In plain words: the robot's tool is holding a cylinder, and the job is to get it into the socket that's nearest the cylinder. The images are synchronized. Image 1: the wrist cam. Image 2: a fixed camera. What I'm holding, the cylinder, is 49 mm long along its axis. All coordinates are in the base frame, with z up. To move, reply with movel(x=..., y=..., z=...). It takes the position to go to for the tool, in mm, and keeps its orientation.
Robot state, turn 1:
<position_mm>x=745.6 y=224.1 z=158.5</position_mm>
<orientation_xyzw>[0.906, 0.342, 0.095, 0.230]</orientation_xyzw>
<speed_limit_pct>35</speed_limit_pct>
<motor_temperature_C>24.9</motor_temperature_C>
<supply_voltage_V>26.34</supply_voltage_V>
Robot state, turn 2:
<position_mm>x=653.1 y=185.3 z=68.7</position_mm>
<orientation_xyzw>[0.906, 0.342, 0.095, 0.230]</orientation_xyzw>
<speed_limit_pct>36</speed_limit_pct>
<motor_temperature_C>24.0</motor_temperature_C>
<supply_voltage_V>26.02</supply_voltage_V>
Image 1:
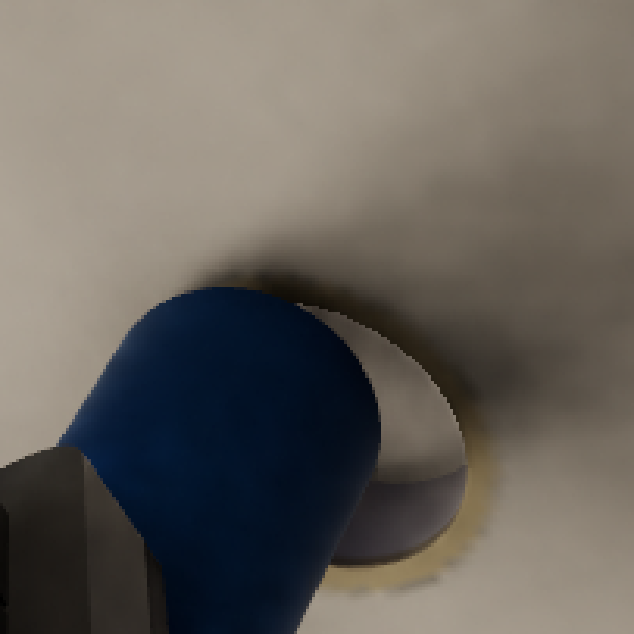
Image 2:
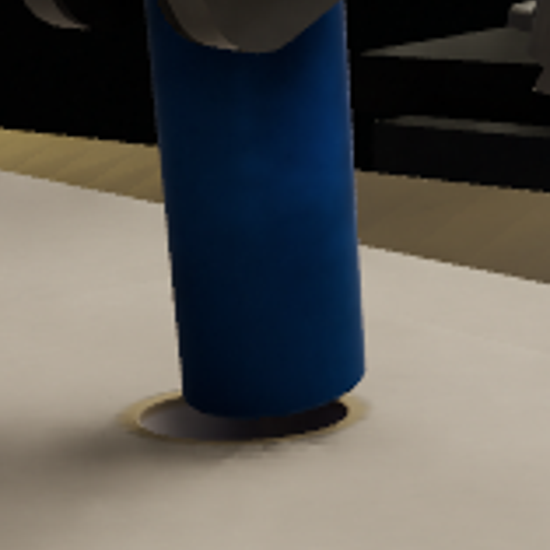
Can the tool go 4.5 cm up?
movel(x=653.1, y=185.3, z=113.7)
